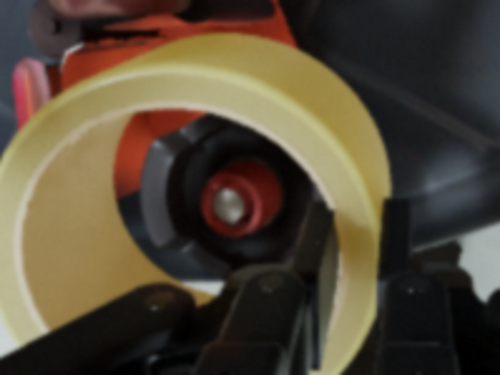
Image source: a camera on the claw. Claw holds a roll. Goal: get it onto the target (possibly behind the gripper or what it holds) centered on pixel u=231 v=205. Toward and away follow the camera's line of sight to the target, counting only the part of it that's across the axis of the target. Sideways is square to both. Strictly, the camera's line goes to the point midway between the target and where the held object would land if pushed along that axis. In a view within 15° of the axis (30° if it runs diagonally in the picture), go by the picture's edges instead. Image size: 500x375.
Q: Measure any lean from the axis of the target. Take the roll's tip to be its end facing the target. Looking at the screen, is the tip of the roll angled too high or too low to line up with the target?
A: Too high

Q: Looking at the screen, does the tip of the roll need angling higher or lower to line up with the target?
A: Lower

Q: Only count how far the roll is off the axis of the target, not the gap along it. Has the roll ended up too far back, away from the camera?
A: No

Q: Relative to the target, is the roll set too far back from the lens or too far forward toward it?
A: Too far forward toward the lens, 11.0 mm.

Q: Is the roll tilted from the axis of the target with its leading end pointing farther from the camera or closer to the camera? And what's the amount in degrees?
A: farther, 6 deg
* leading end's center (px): [235, 186]
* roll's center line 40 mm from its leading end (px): [194, 245]
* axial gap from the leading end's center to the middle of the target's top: 10.3 mm
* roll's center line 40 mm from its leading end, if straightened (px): [163, 229]
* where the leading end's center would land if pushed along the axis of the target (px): [249, 177]
